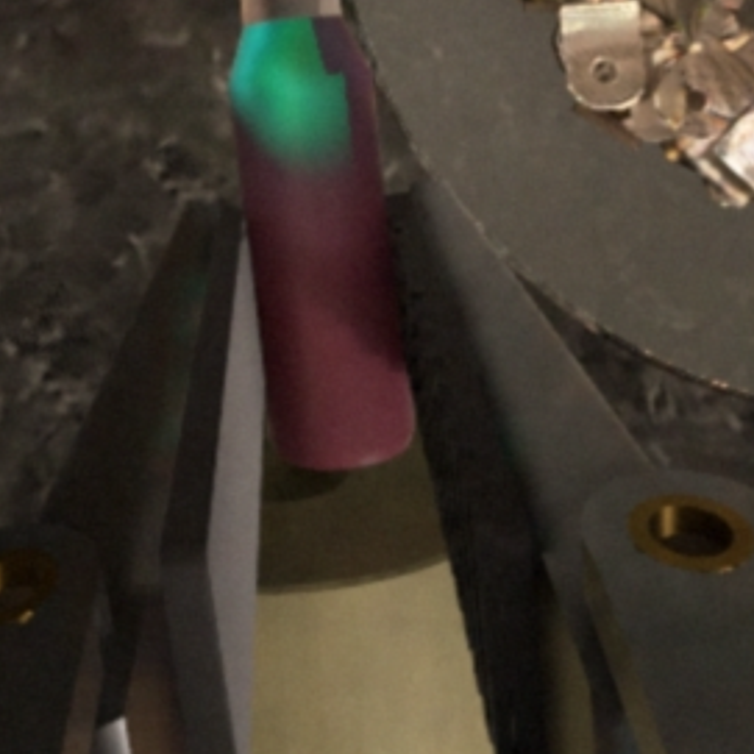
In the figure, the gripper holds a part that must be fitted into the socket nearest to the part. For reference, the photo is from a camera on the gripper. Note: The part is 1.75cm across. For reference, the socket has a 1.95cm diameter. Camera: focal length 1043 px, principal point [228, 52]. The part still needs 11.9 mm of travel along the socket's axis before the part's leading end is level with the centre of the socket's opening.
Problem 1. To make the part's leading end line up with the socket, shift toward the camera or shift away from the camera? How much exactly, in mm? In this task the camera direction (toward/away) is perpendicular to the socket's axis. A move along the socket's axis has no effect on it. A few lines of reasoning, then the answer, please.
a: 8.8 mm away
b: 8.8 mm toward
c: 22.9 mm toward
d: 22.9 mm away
Leading end at [342, 444], socket at [278, 474]
Gap along the axis ≈ 11.9 mm
Pushed straight in, it lands at [349, 544]
Its miss has a component of 72.4 px toward the camera
Scale that way ≈ 3.16 px/mm
Offset = 72.4 / 3.16 = 22.9 mm
Answer: d

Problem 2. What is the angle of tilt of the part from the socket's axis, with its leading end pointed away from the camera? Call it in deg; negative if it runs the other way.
-1

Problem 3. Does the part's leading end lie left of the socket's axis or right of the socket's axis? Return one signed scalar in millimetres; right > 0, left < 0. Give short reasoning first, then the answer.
Leading end at [342, 444], socket at [278, 474]
Gap along the axis ≈ 11.9 mm
Pushed straight in, it lands at [349, 544]
Its miss has a component of 66.0 px right
Scale that way ≈ 7.67 px/mm
Offset = 66.0 / 7.67 = 8.6 mm
Answer: 8.6
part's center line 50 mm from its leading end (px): [293, 29]
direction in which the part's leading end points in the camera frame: [0.12, 0.99, -0.04]
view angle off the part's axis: 71°
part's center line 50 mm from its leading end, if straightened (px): [316, 27]
